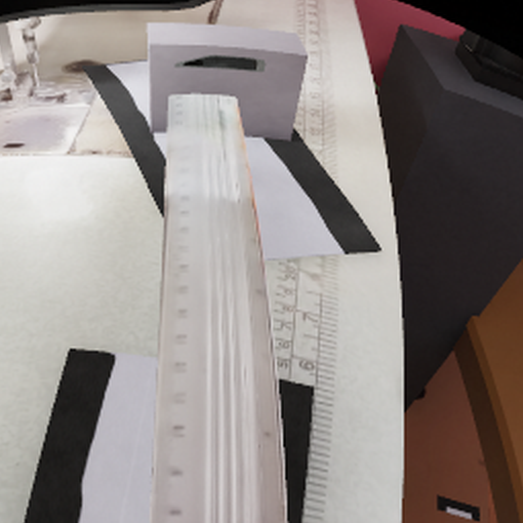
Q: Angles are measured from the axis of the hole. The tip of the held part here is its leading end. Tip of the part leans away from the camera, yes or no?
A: Yes

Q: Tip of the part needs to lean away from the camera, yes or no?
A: No

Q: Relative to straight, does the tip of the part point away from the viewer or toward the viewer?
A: away

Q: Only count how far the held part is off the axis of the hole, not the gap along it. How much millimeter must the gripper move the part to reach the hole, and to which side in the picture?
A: 11.2 mm to the right

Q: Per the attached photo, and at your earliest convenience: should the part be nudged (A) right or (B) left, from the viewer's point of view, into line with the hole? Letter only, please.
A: A

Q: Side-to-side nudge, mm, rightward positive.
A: 11.2 mm

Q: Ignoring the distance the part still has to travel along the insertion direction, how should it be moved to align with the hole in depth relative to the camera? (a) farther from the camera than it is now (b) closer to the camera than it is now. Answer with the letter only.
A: b

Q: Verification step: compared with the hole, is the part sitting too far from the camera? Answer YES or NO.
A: YES

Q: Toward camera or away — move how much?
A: 3.1 mm toward the camera.
